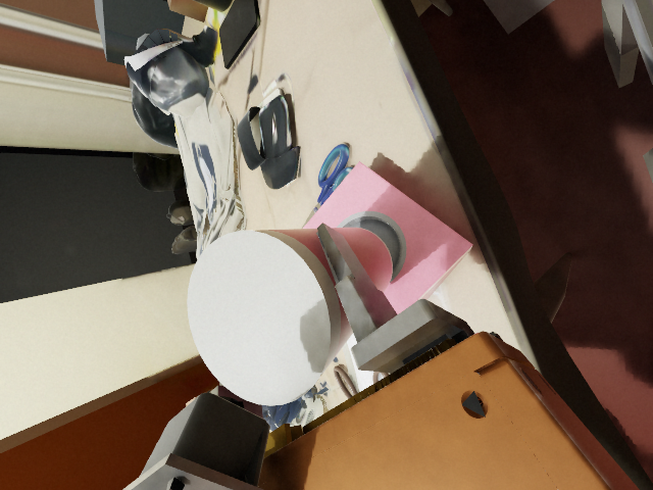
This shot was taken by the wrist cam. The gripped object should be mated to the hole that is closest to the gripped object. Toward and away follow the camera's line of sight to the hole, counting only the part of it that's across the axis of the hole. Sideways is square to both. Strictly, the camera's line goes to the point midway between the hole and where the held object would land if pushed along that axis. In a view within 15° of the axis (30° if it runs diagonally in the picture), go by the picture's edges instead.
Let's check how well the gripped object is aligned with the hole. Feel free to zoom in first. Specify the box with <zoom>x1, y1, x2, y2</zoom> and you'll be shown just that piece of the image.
<zoom>150, 100, 430, 380</zoom>
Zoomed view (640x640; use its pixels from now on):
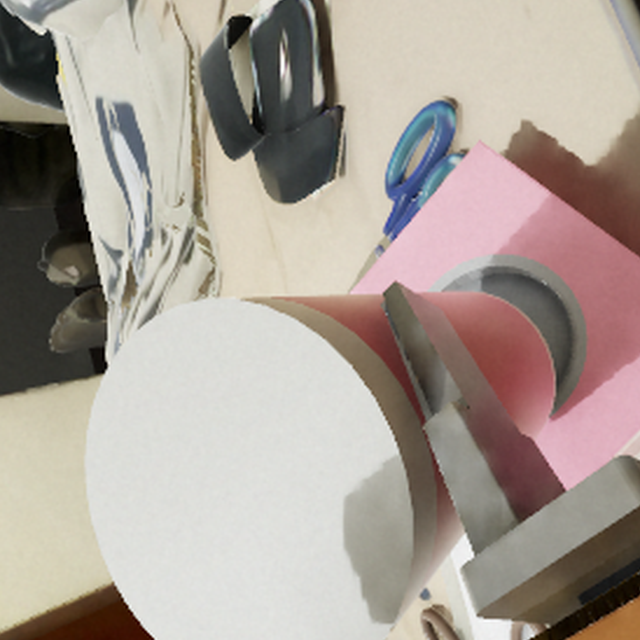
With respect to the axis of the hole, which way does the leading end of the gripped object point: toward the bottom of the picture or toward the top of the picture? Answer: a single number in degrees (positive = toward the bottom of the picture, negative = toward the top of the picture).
-13
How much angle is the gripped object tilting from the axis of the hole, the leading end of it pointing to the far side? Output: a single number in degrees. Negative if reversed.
7
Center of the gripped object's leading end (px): (465, 379)
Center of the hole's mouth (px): (491, 342)
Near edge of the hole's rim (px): (566, 374)
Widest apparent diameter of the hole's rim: 160 px
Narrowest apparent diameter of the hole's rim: 152 px
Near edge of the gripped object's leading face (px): (550, 414)
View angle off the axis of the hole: 19°
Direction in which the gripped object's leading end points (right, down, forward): [0.39, -0.07, 0.92]
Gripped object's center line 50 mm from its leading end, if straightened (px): (422, 365)
